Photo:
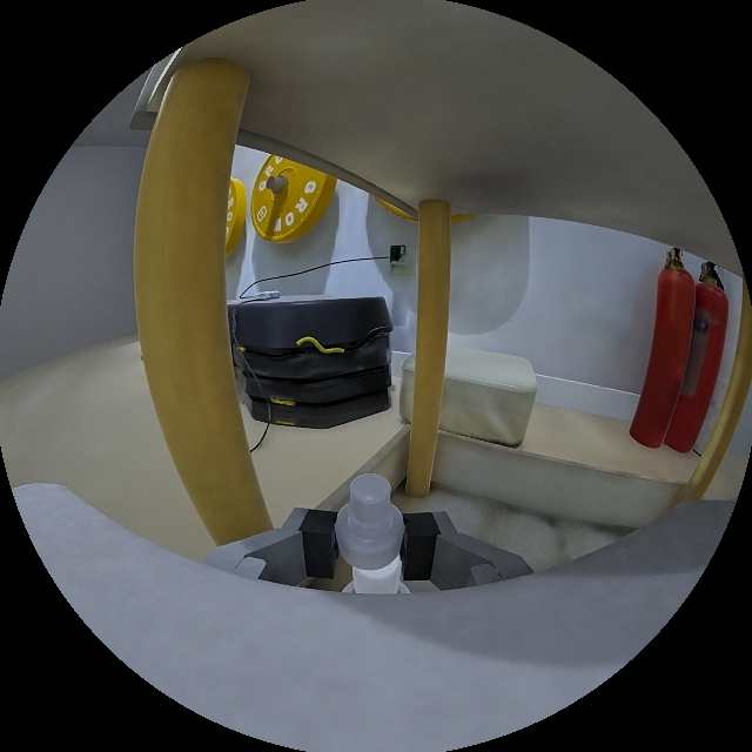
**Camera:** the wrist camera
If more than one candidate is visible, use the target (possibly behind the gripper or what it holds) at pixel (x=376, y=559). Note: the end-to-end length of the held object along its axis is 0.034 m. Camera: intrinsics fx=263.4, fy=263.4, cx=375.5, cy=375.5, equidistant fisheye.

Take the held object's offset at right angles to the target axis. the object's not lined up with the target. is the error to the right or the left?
to the left
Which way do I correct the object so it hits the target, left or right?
right
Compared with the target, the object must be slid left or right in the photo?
Right
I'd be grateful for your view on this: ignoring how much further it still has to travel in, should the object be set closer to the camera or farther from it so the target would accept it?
closer
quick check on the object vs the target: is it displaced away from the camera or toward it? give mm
away from the camera, 4.8 mm
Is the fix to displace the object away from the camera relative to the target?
No
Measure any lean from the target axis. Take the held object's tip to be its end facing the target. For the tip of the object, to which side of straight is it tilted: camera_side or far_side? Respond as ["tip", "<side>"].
["tip", "far_side"]
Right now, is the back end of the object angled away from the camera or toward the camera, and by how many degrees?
Toward the camera, 8 degrees
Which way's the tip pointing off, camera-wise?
Away from the camera.
